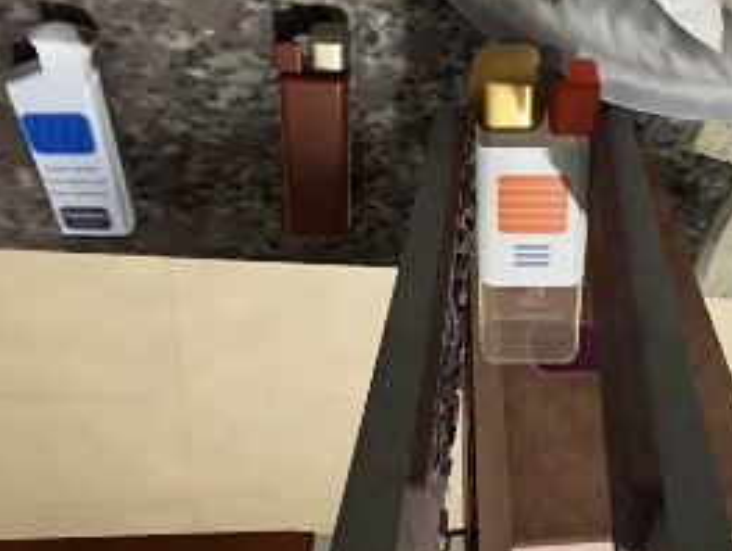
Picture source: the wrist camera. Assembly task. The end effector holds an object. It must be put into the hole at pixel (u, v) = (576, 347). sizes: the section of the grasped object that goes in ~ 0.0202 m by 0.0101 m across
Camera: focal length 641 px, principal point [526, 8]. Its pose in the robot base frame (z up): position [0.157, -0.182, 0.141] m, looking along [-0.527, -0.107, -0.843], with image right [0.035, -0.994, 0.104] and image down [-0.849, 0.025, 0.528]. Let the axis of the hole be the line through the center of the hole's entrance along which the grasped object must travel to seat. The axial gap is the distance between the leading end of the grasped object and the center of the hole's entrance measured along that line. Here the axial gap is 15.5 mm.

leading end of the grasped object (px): [529, 346]

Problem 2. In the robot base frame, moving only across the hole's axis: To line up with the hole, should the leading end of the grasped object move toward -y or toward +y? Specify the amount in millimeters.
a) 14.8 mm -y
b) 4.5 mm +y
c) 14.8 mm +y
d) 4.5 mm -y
a
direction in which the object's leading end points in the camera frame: [-0.01, 0.88, 0.47]

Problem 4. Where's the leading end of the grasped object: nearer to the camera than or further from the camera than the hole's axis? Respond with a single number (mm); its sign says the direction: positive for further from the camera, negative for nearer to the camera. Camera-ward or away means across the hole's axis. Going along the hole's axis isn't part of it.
-13.9

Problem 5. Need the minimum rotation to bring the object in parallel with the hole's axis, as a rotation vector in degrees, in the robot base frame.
[0, -4, -7]
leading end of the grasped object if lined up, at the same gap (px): [589, 308]

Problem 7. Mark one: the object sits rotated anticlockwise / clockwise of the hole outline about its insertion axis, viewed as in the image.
clockwise

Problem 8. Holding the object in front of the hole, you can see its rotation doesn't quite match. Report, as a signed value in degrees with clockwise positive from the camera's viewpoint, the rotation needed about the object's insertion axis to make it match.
-6 degrees

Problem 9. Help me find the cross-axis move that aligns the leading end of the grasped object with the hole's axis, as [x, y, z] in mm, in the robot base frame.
[-1.7, -14.8, -8.6]
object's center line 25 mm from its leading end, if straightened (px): [548, 271]

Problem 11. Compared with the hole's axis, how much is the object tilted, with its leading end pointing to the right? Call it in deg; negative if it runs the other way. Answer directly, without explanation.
8
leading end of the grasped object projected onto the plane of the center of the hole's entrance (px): [519, 385]

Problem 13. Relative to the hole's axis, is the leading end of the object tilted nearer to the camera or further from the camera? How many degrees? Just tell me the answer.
1 degree nearer

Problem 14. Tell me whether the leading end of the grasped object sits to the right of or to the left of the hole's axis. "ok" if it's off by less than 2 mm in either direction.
left

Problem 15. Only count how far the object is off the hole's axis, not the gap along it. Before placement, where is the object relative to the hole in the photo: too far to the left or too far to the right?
It's too far to the left.

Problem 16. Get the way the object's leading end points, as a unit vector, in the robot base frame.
[-1.00, -0.02, 0.07]
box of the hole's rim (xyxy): [530, 324, 625, 372]
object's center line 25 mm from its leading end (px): [530, 264]
